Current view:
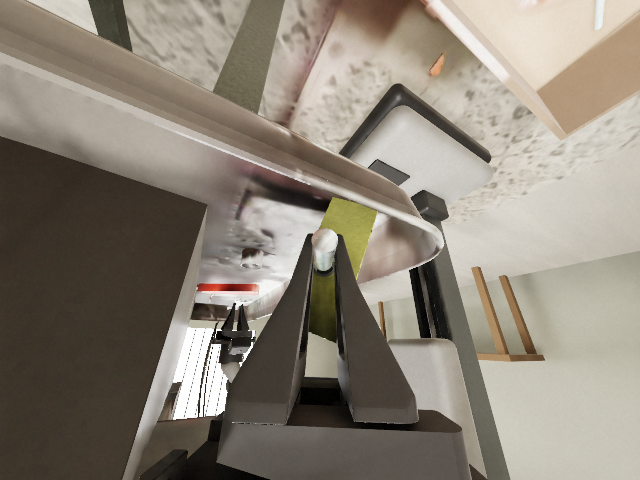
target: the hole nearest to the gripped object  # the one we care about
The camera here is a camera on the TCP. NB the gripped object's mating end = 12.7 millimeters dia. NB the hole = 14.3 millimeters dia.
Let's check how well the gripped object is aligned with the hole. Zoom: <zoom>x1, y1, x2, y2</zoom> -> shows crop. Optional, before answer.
<zoom>260, 210, 360, 310</zoom>
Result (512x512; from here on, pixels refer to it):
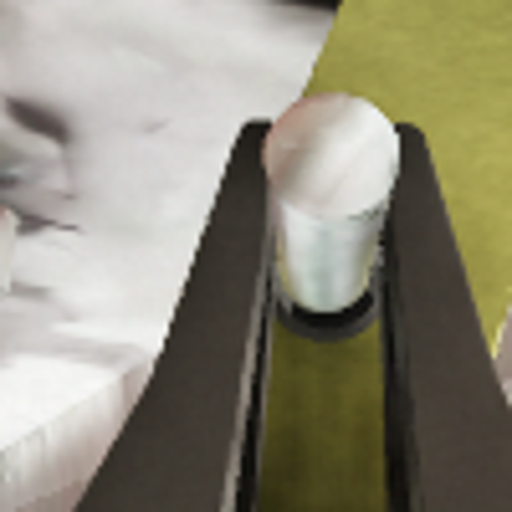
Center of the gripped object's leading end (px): [324, 270]
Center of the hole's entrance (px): [327, 278]
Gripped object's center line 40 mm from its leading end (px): [331, 156]
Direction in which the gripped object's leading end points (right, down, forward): [0.00, 0.39, 0.92]
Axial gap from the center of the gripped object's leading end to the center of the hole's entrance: 3.2 mm
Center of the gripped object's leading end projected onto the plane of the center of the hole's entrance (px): [326, 278]

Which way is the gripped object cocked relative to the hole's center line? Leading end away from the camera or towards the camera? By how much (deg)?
Away, 4°

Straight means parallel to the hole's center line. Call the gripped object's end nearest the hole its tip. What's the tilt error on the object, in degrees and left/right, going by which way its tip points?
4° left

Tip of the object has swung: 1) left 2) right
1
